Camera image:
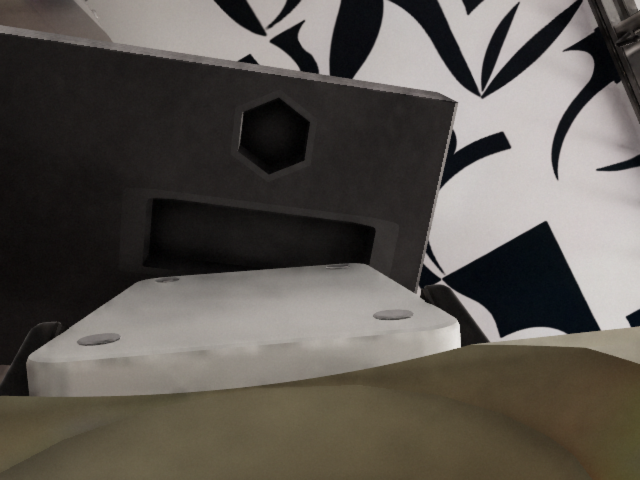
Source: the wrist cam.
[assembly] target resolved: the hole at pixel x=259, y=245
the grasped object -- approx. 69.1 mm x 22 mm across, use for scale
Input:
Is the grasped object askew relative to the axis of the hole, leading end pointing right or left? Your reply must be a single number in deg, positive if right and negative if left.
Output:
0

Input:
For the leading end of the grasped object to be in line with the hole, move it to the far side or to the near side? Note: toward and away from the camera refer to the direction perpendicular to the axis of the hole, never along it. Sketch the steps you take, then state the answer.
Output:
Leading end at (256, 304), hole at (259, 245)
Gap along the axis ≈ 6.4 mm
Pushed straight in, it lands at (257, 295)
Its miss has a component of 49.9 px to the far side
Scale that way ≈ 2.96 px/mm
Offset = 49.9 / 2.96 = 16.9 mm
Answer: near side

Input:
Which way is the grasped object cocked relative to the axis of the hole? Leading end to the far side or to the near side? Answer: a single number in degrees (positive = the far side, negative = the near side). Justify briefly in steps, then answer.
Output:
If it were straight, the grasped object would be seen about 25° from end-on
It's seen about 9° from end-on
Its tail end leans 25 - 9 = 16° to the near side, so its leading end points to the far side
Answer: 16

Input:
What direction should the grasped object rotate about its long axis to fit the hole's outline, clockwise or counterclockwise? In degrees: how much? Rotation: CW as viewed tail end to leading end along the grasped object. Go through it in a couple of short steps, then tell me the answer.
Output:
Across its leading end, its midline runs from (154, 312) to (355, 296)
Matched to the hole, that would run from (154, 292) to (355, 315)
So it's rolled about 11° counterclockwise
Answer: clockwise, 11°

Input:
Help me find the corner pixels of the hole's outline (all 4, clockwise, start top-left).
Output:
(147, 195), (376, 225), (364, 292), (142, 266)

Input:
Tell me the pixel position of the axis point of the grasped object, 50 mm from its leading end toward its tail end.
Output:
(255, 339)

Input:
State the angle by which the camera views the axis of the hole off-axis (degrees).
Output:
20°

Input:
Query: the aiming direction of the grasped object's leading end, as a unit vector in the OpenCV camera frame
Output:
[-0.09, -0.06, 0.99]

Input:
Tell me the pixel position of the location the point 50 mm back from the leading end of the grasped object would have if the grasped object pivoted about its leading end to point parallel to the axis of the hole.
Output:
(248, 394)
